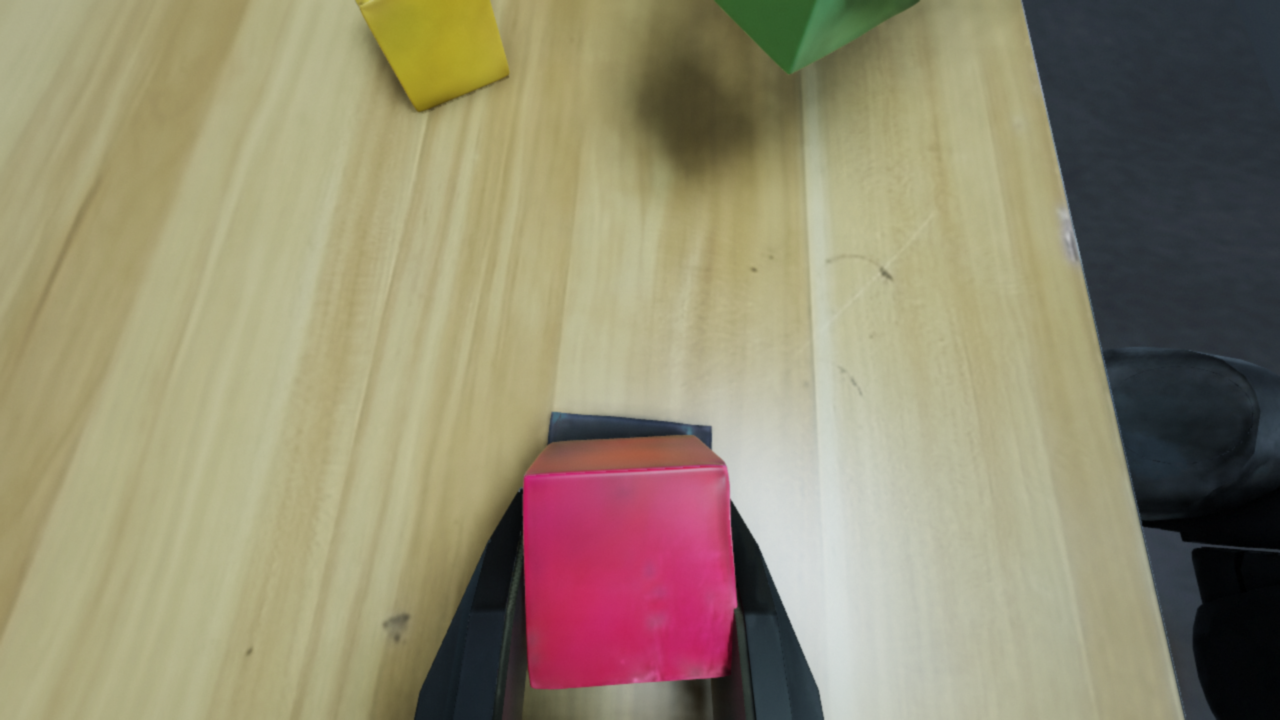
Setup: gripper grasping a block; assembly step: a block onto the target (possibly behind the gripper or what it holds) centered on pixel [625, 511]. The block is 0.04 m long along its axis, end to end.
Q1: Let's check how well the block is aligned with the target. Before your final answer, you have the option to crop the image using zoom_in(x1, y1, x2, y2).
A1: zoom_in(390, 270, 820, 700)
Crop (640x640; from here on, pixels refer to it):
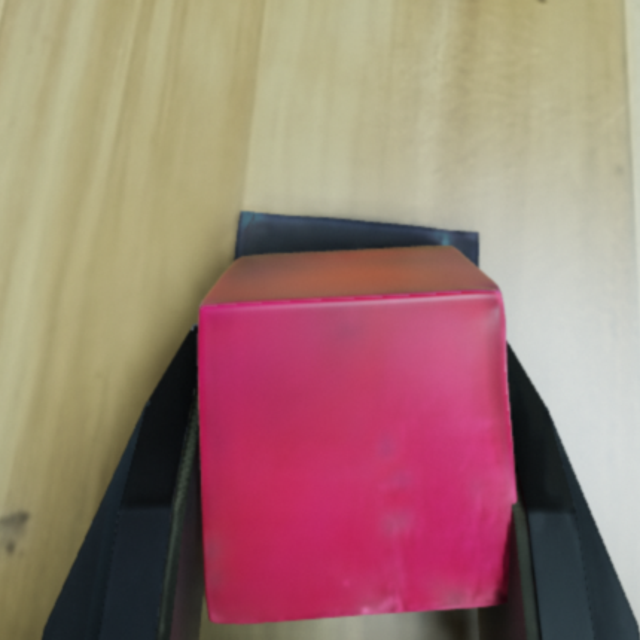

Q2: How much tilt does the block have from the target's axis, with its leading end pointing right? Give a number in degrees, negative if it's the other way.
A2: -2

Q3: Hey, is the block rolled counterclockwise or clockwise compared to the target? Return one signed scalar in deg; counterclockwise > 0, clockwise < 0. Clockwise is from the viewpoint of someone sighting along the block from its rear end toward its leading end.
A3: 6

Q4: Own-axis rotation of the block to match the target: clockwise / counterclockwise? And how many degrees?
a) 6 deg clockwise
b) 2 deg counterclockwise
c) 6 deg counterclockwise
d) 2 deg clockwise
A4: a

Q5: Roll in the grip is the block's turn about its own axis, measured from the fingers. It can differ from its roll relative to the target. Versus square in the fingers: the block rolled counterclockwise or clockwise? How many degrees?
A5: Counterclockwise, 6 deg

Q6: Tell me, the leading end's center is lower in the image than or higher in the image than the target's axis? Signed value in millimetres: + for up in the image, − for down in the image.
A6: 0.1

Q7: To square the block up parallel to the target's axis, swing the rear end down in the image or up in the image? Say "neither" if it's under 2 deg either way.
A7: Up

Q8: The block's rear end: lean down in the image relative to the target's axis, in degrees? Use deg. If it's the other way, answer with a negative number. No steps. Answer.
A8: 14

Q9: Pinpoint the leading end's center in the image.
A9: (352, 359)

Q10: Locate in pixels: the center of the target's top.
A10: (350, 358)

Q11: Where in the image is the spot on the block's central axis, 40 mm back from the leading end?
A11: (362, 452)

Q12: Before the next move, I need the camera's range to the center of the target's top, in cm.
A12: 14.0 cm

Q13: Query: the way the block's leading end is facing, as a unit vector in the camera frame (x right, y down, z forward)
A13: [-0.06, 0.04, 1.00]

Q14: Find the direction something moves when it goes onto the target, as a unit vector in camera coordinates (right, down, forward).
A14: [-0.02, 0.28, 0.96]

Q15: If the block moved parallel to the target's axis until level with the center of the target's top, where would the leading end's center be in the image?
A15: (352, 358)

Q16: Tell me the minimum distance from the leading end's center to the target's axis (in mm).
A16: 0.4 mm
